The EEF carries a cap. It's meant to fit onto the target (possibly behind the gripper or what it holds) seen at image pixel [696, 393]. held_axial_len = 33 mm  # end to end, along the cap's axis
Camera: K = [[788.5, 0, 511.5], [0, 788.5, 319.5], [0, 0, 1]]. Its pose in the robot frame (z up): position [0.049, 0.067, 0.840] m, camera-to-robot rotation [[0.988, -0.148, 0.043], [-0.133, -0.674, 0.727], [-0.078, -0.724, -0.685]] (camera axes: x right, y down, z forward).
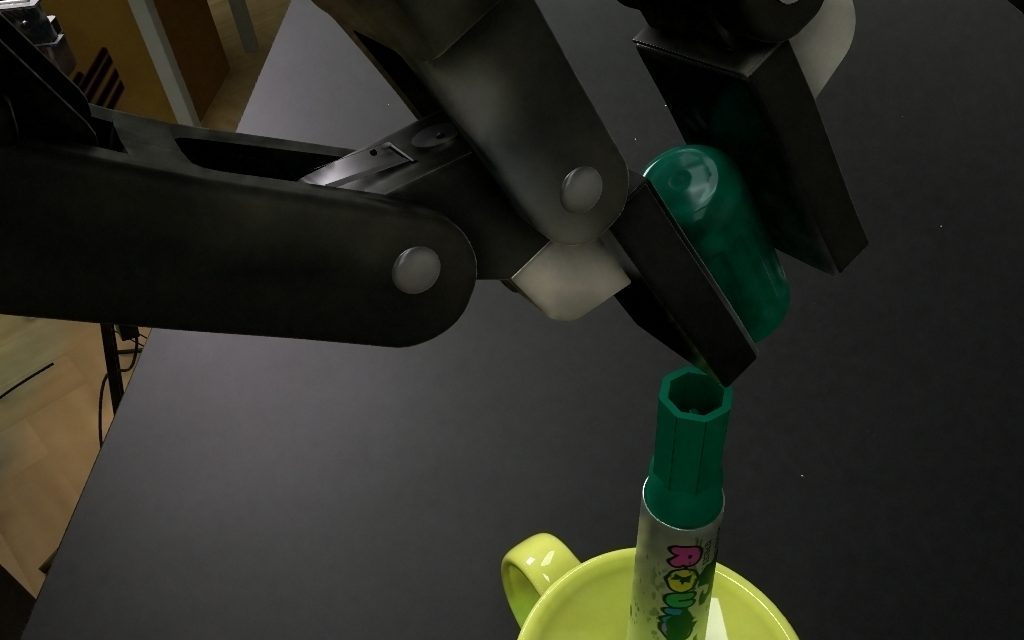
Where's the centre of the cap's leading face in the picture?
(734, 301)

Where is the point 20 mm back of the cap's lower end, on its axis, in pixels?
(704, 236)

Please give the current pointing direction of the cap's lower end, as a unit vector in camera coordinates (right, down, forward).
[0.44, 0.44, 0.78]

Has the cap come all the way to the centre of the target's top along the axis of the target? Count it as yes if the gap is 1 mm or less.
No

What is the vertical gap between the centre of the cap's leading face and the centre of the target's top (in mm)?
19

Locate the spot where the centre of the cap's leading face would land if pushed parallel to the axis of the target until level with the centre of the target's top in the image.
(722, 378)

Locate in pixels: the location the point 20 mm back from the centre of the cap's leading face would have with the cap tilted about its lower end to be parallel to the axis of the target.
(750, 198)

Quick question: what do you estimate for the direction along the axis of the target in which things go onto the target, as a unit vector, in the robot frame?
[0.00, 0.00, -1.00]

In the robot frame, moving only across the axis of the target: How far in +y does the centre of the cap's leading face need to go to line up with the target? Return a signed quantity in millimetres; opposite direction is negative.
-2

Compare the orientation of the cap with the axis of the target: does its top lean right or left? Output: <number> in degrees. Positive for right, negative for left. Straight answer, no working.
-16

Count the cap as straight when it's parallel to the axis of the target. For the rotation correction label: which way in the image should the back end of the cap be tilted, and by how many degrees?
Right, 16°

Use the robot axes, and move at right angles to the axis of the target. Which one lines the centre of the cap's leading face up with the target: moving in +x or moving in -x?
-x

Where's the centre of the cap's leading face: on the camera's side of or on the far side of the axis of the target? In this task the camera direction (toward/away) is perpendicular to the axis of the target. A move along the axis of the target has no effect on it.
Far side

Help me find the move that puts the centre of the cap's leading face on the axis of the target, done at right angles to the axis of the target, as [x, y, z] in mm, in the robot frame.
[-5.5, -2.4, 0.0]

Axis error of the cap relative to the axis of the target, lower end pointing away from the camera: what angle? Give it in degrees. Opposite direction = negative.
22

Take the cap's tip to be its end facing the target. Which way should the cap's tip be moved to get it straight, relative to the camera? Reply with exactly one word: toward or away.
toward

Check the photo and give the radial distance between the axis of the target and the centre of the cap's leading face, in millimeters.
6
